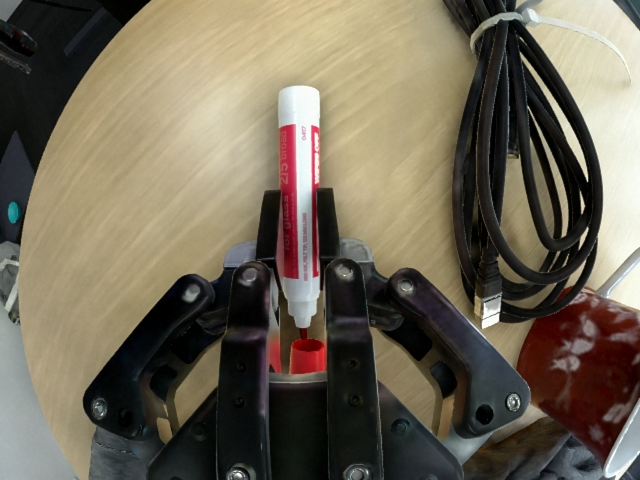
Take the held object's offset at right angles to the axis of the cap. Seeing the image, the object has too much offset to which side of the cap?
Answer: The left
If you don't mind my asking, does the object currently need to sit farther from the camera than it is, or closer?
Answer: closer
